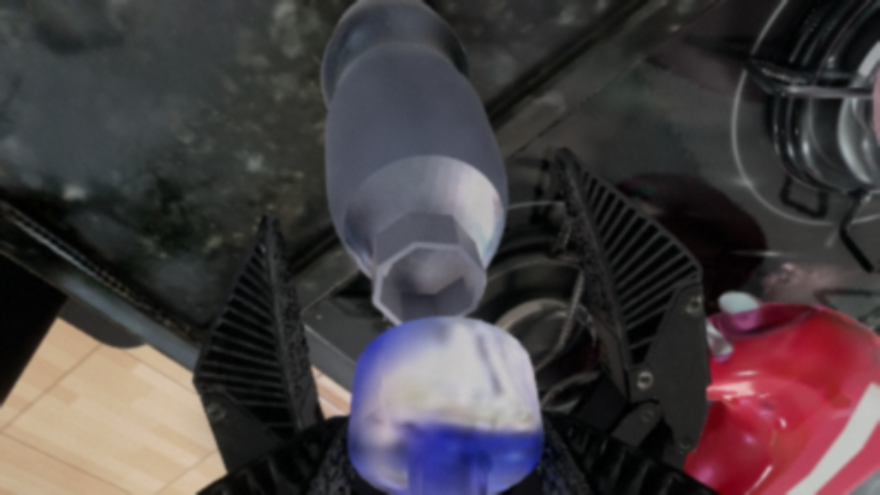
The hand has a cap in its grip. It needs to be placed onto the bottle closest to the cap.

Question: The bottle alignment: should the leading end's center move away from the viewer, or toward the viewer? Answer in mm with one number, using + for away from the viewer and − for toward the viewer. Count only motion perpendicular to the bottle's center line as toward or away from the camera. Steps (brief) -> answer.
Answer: Leading end at [443, 376], bottle at [429, 288]
Gap along the axis ≈ 29.6 mm
Pushed straight on, it lands at [425, 274]
Its miss has a component of 15.1 px toward the viewer
Scale that way ≈ 3.8 px/mm
Offset = 15.1 / 3.8 = 4.0 mm
Answer: +4.0

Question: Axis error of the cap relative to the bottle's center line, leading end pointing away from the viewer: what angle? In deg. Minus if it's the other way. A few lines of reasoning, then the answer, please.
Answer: Leading end at [443, 376]
20 mm back along its center line: [447, 487]
If it were straight, that would be at [461, 477]
The difference has a component of 7.8 px away from the viewer
At about 4.31 px/mm, that's 7.8 / 4.31 = 1.8 mm
Its back end leans asin(1.8 / 20) = 5° that way, so its leading end points toward the viewer
Answer: -5

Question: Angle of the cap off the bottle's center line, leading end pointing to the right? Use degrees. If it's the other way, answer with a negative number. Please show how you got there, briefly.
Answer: Leading end at [443, 376]
20 mm back along its center line: [447, 487]
If it were straight, that would be at [461, 477]
The difference has a component of 15.5 px to the left
At about 7.02 px/mm, that's 15.5 / 7.02 = 2.2 mm
Its back end leans asin(2.2 / 20) = 6° that way, so its leading end points to the right
Answer: +6
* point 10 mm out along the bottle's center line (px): [434, 319]
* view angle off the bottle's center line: 38°
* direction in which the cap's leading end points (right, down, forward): [-0.02, -0.63, 0.77]
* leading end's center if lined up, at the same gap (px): [447, 392]
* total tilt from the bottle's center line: 8°
